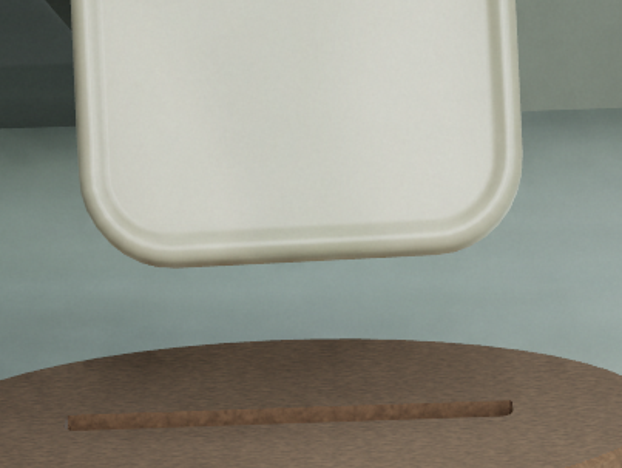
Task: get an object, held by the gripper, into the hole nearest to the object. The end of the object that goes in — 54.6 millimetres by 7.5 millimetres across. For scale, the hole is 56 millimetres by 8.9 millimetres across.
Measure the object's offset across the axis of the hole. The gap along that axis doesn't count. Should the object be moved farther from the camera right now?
Yes

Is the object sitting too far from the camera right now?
No

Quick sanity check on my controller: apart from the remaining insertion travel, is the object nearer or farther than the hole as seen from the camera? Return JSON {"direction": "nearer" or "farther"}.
{"direction": "nearer"}

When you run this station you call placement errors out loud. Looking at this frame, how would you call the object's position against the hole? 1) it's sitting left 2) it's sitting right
2

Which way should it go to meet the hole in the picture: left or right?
Left

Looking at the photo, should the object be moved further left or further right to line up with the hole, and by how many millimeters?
Further left, 2.5 mm

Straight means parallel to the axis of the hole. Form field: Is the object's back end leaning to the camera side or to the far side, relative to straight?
The back end leans 14° to the far side.

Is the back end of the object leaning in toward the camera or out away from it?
away
